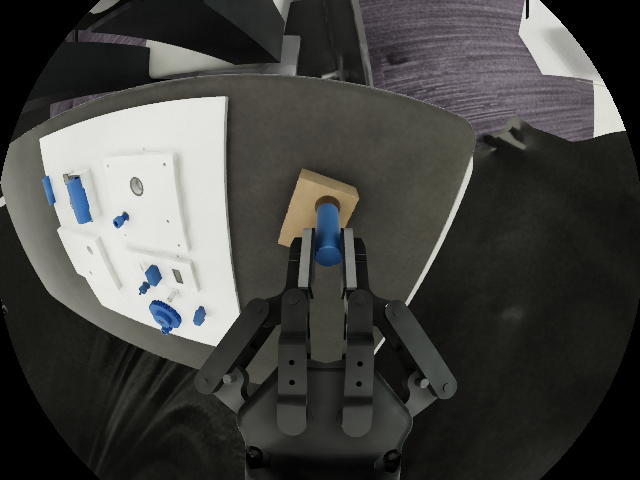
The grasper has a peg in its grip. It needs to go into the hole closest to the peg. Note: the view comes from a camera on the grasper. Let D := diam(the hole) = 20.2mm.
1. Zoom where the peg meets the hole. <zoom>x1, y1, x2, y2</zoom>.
<zoom>290, 170, 400, 280</zoom>
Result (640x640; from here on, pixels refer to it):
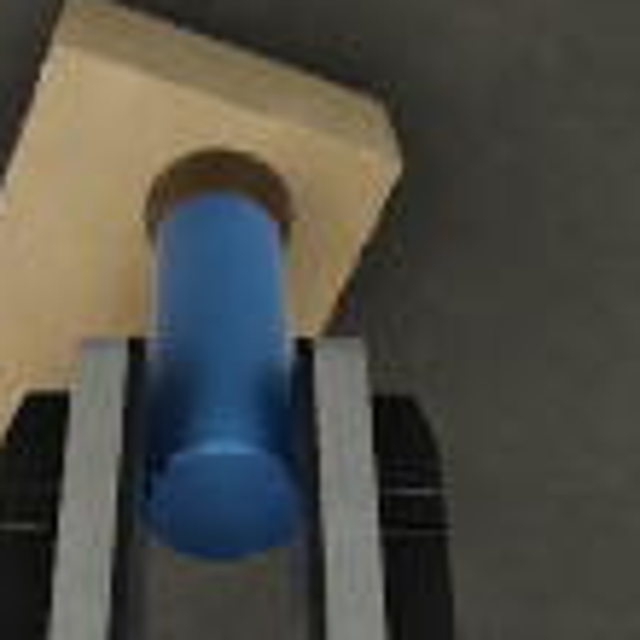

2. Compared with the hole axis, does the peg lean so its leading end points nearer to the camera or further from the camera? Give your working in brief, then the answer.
If it were straight, the peg would be seen about 26° from end-on
It's seen about 31° from end-on
Its back end leans 31 - 26 = 5° further from the camera, so its leading end points nearer to the camera
So: nearer
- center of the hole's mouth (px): [218, 217]
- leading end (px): [217, 243]
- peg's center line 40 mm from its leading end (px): [222, 444]
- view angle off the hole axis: 25 deg
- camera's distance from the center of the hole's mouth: 17.5 cm
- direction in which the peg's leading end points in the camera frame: [0.02, -0.62, 0.78]
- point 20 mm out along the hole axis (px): [218, 288]
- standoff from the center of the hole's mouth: 7.6 mm
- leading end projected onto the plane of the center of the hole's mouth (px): [217, 218]
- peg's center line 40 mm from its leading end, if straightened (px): [218, 418]
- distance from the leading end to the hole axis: 0.2 mm
